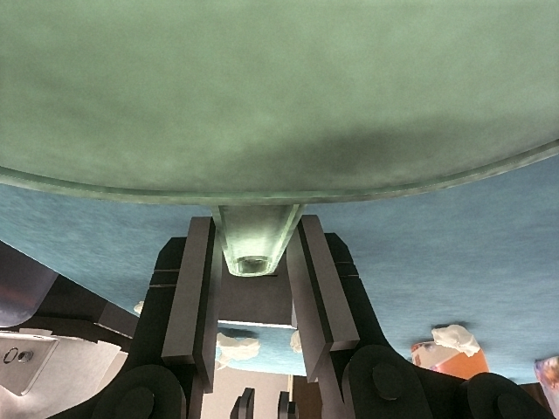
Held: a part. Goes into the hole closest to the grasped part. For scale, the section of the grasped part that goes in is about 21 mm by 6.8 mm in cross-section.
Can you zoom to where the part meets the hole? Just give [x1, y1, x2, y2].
[150, 180, 320, 350]
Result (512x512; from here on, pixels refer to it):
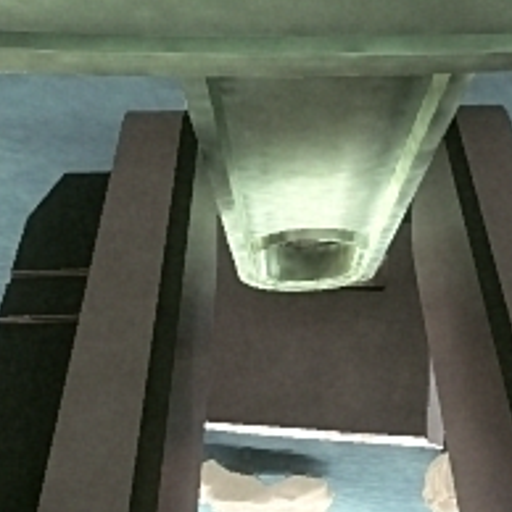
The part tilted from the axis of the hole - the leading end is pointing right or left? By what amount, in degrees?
left, 12 deg
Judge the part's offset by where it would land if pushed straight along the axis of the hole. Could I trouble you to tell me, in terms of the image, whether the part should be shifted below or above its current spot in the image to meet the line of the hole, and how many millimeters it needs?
Above, 3 mm
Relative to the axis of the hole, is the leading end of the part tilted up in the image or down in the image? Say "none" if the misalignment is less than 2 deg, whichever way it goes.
none
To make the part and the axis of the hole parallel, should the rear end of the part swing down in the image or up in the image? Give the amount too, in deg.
down, 1 deg
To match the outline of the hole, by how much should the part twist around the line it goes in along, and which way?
Clockwise, 8°.
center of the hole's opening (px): (324,265)
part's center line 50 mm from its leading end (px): (316,162)
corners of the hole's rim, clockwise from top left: (266,240), (389,245), (386,291), (260,285)
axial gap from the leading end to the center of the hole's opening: 13 mm
